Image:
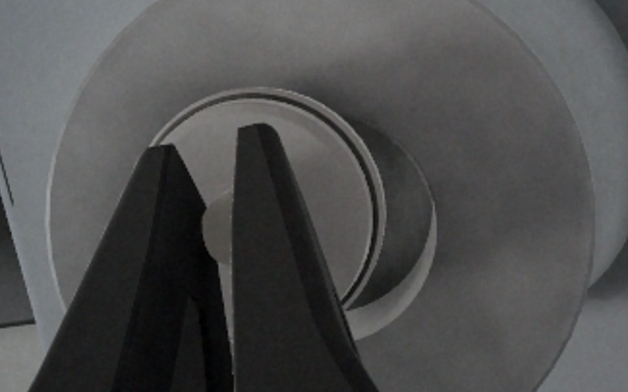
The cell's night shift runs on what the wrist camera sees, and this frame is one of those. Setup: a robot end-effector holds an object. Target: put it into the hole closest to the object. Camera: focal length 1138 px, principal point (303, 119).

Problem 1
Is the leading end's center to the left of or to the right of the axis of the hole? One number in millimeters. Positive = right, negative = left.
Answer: -6.0

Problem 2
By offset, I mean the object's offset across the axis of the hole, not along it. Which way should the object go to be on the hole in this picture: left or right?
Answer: right

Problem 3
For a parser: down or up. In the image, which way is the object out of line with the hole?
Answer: up

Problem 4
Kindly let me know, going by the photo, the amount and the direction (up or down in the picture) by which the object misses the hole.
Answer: Up, 3.7 mm

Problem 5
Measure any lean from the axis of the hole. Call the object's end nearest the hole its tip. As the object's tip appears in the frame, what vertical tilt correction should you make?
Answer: Tip tilted up

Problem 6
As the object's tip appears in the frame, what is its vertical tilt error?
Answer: Tip tilted down

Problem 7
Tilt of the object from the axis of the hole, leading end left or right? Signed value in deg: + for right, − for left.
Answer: +2

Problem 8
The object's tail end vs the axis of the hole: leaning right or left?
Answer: Left

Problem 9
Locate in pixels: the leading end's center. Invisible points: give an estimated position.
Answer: (261, 212)

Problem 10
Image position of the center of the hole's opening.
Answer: (315, 229)

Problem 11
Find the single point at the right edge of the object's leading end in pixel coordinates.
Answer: (385, 214)

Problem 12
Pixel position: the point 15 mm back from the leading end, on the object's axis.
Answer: (241, 227)

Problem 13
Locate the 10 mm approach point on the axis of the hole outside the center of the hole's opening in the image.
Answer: (309, 248)

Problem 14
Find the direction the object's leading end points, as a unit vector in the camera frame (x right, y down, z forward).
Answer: [0.10, -0.03, 0.99]

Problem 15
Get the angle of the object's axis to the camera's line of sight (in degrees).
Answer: 10

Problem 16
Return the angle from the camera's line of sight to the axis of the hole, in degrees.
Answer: 13

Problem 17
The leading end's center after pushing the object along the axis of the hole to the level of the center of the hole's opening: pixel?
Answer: (267, 200)

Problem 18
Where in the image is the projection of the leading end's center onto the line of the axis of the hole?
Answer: (311, 242)
